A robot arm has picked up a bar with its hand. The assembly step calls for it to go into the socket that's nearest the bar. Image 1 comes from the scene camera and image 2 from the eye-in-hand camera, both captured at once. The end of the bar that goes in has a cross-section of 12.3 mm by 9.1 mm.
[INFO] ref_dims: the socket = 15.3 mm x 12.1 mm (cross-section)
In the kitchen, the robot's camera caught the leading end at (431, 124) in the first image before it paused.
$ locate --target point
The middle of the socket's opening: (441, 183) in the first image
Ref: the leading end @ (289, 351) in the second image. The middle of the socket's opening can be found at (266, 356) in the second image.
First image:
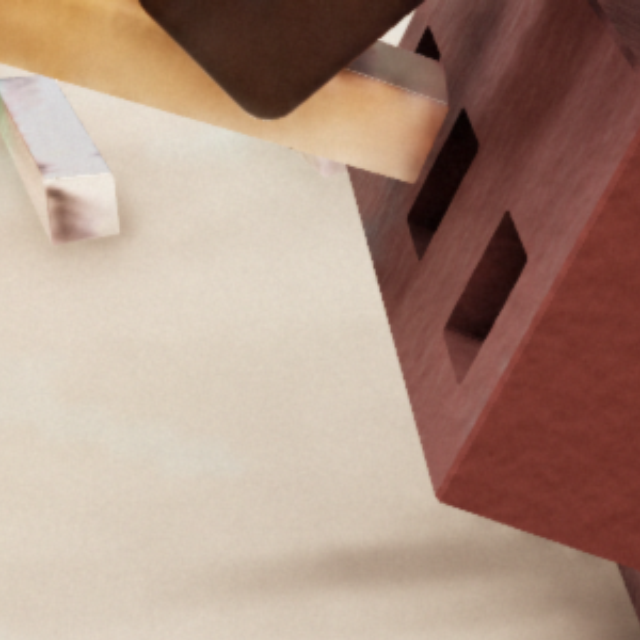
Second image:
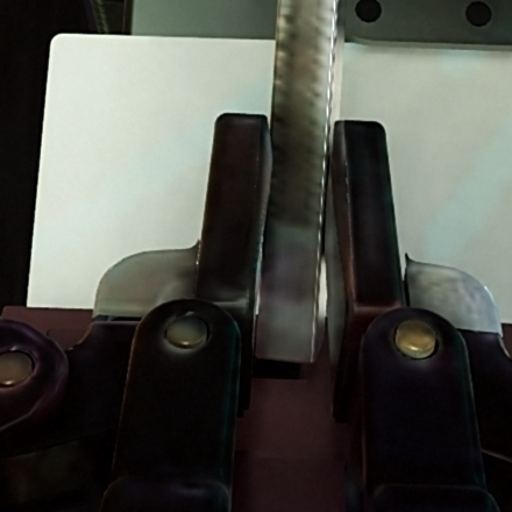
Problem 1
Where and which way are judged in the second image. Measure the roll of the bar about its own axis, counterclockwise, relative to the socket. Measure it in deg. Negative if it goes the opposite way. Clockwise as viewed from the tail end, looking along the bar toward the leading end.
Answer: -13
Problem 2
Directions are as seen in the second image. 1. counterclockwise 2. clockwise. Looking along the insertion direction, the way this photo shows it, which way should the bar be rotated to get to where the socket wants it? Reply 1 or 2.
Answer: 1
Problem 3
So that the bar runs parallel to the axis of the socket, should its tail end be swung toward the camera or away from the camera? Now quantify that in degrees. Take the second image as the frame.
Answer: toward, 5°
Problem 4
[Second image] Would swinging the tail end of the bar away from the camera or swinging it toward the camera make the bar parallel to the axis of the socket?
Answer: toward
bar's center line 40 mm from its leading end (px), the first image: (87, 16)
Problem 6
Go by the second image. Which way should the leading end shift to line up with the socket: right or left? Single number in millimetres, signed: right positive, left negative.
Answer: -3.5
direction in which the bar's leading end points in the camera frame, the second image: [-0.07, 1.00, 0.02]
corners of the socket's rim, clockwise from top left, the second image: (227, 333), (301, 336), (308, 379), (228, 377)
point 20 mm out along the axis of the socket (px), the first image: (280, 118)
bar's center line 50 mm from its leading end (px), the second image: (311, 25)
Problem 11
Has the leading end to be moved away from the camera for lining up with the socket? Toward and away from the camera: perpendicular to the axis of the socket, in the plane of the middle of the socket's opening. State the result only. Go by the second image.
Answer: yes
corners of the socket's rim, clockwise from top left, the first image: (463, 105), (480, 145), (419, 263), (405, 219)
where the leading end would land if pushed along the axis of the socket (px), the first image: (457, 135)
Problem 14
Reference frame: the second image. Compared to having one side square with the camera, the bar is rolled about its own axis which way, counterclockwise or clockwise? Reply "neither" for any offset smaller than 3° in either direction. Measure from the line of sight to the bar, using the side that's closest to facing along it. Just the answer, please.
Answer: clockwise
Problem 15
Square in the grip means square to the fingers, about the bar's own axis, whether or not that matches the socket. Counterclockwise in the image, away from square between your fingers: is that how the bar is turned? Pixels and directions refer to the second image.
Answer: No
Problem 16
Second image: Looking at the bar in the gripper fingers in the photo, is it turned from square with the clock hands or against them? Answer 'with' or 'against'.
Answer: with
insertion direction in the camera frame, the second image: [-0.08, 0.99, 0.11]
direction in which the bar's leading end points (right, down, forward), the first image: [0.93, 0.25, 0.28]
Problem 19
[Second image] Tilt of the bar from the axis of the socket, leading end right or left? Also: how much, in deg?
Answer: 0°
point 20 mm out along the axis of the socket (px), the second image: (275, 233)
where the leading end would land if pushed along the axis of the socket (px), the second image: (288, 371)
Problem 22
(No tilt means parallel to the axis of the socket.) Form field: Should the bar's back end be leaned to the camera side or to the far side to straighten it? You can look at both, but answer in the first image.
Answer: The back end should be leaned 2° to the camera side.
